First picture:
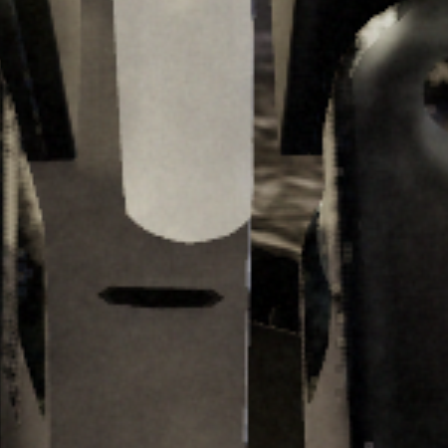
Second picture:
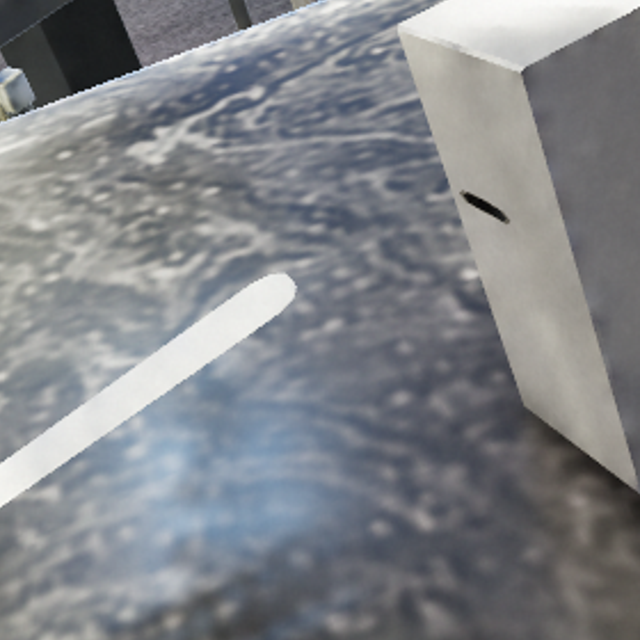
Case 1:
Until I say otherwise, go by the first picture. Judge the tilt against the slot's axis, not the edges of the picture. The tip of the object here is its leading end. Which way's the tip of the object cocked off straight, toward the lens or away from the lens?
Toward
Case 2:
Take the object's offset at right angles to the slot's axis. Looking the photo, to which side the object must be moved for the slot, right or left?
Left
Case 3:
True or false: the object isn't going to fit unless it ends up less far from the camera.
False
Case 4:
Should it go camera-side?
No.
